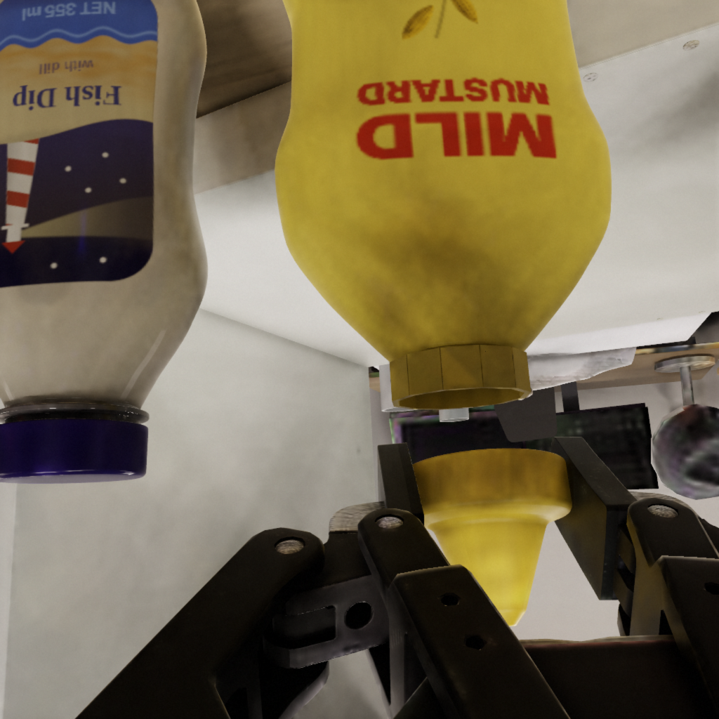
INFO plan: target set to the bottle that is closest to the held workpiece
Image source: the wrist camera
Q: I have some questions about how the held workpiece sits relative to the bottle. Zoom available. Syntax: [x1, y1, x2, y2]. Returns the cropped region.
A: [270, 320, 580, 630]
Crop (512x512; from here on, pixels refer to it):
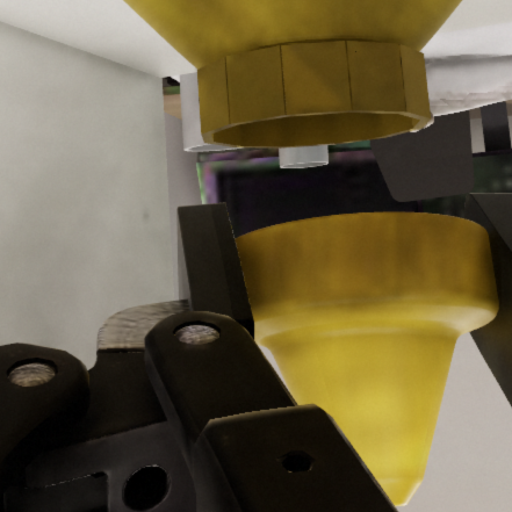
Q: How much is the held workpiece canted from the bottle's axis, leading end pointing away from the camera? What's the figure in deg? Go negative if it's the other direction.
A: 10
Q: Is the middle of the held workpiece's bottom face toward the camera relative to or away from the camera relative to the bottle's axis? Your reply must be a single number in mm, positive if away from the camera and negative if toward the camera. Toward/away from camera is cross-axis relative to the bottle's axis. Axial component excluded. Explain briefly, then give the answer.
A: Leading end at (351, 245), bottle at (313, 131)
Gap along the axis ≈ 16.0 mm
Pushed straight on, it lands at (341, 137)
Its miss has a component of 7.8 px away from the camera
Scale that way ≈ 1.0 px/mm
Offset = 7.8 / 1.0 = 7.8 mm
Final answer: 7.8
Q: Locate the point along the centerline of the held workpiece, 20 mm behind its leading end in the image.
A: (367, 388)
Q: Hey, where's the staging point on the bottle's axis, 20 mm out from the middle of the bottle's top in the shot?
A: (326, 274)
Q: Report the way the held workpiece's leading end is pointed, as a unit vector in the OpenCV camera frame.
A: [-0.03, -0.92, 0.39]
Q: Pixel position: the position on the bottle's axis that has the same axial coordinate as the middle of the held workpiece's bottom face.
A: (323, 245)
